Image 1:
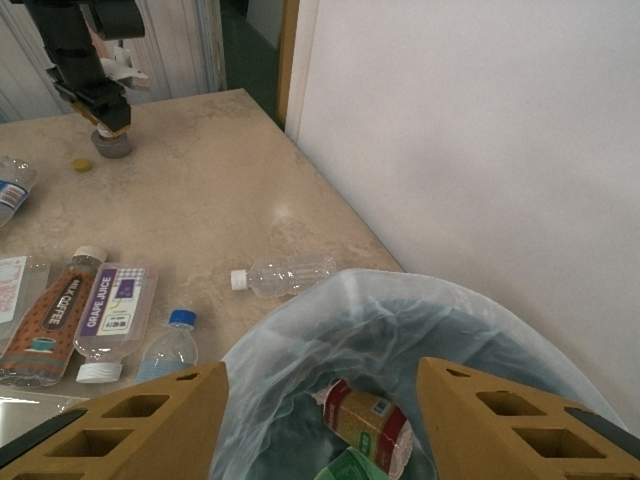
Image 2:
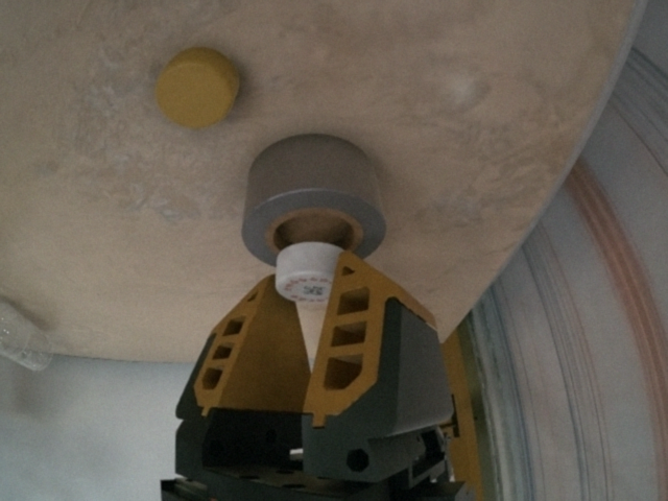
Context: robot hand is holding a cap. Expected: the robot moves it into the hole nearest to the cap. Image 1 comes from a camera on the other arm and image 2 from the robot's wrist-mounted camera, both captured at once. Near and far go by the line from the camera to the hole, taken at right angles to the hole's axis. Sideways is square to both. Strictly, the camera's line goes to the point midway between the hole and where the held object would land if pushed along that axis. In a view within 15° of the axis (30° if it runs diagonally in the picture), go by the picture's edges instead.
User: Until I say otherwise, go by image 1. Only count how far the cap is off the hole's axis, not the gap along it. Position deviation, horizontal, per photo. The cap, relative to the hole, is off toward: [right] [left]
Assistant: Right
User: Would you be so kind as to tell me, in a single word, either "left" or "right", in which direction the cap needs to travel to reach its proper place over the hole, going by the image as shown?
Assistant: left
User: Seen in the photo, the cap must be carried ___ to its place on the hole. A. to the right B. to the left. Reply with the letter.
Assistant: B
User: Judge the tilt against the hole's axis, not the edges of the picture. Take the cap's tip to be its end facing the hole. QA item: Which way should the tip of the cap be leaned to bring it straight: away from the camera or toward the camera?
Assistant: The tip should be leaned 4° toward the camera.
